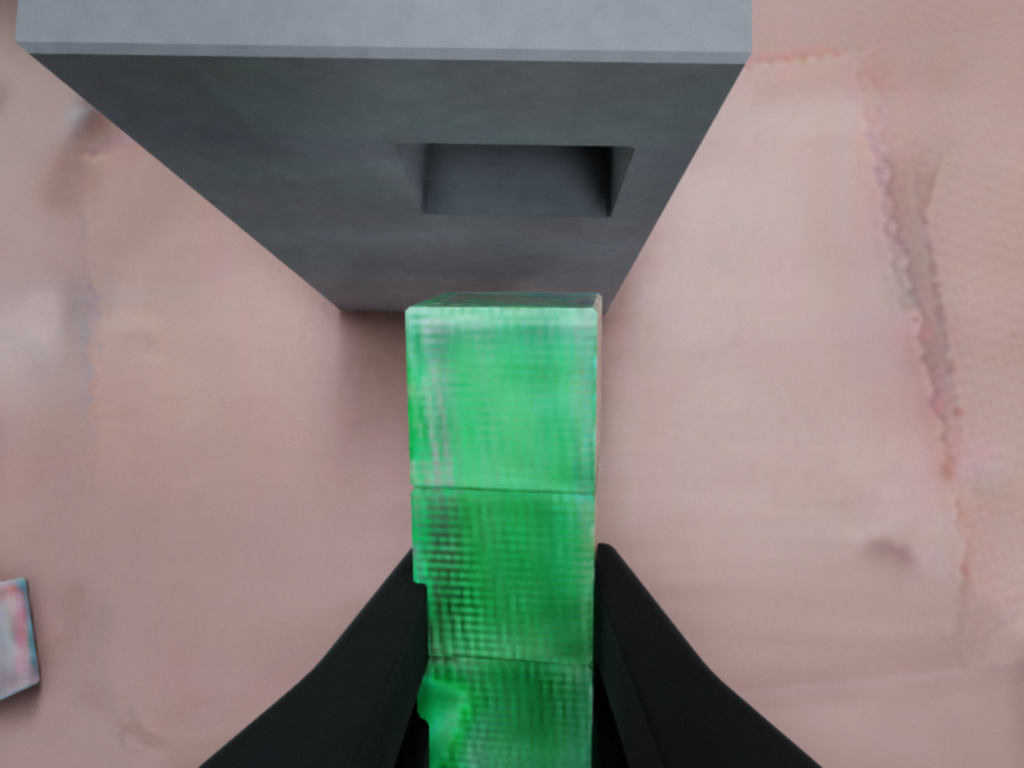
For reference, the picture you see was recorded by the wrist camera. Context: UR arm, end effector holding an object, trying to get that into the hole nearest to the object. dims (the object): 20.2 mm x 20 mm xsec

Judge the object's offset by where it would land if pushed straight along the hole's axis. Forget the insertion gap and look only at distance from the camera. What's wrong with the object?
Too far from the camera.
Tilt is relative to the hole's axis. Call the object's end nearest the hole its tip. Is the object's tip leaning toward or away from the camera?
It's leaning toward the camera.
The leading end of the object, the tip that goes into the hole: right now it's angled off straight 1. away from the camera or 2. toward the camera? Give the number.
2
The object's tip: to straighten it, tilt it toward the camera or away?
Away, by 16°.
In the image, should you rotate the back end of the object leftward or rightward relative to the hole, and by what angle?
Leftward, 2°
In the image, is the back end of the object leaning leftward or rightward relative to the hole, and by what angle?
Rightward, 2°
